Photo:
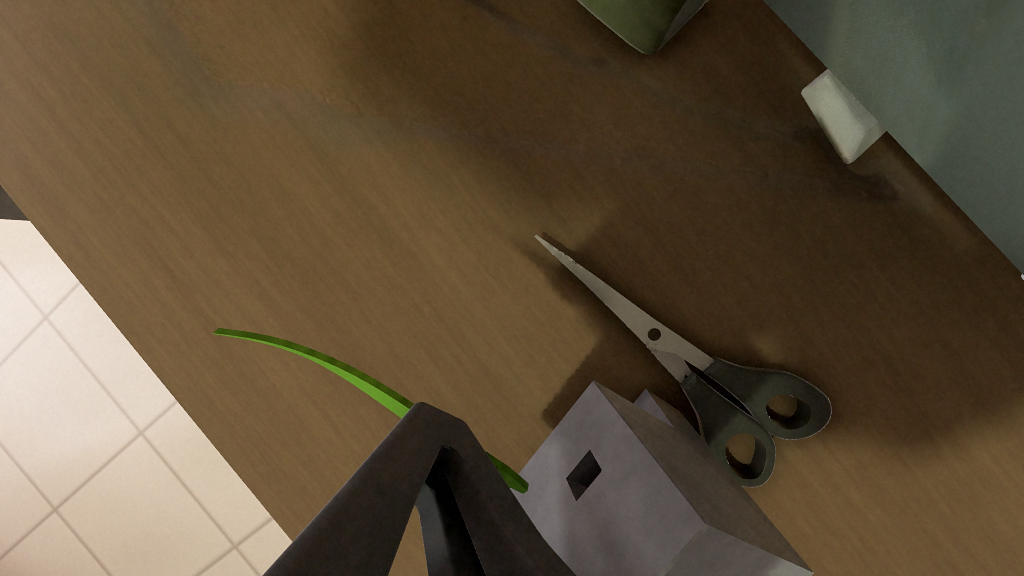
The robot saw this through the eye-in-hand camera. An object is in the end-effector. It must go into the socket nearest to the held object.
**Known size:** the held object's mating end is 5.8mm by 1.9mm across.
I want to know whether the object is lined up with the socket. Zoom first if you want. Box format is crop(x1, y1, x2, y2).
crop(450, 366, 660, 576)
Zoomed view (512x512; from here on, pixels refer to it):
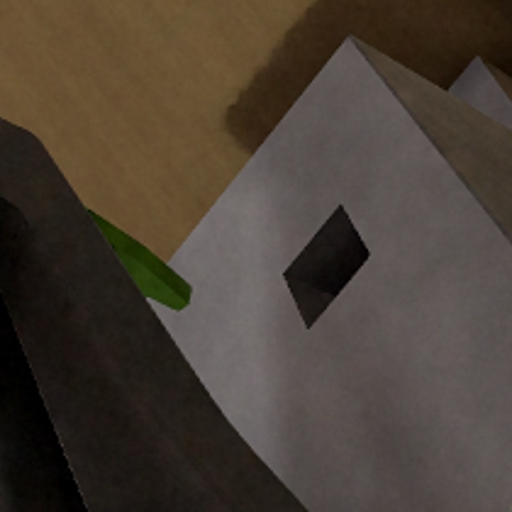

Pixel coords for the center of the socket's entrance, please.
(324,265)

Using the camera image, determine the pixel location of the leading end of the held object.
(185,299)

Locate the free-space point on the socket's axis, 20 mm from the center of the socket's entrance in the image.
(193,206)

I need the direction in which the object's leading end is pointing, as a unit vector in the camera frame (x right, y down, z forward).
[0.82, 0.57, 0.09]

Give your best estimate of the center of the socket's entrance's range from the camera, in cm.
11.3 cm

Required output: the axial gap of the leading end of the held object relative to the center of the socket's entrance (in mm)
17.2 mm

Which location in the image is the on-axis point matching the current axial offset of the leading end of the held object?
(213,215)

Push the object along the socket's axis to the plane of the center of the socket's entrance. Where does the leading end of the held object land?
(302,345)

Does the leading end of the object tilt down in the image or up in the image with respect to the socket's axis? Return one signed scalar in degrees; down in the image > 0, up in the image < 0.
9

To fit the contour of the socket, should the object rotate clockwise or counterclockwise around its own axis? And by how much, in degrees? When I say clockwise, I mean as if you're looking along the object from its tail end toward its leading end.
Counterclockwise, 24°

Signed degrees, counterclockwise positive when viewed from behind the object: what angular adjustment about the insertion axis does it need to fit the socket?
+24

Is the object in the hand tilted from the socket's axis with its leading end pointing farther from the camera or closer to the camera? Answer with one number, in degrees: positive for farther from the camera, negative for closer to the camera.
-14

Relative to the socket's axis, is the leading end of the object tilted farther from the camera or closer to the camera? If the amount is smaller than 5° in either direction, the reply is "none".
Closer

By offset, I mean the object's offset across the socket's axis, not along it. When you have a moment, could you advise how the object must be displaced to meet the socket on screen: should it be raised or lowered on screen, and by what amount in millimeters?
Raised, 8.5 mm

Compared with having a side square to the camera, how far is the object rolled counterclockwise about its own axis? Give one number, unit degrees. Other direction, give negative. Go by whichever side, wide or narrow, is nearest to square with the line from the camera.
34
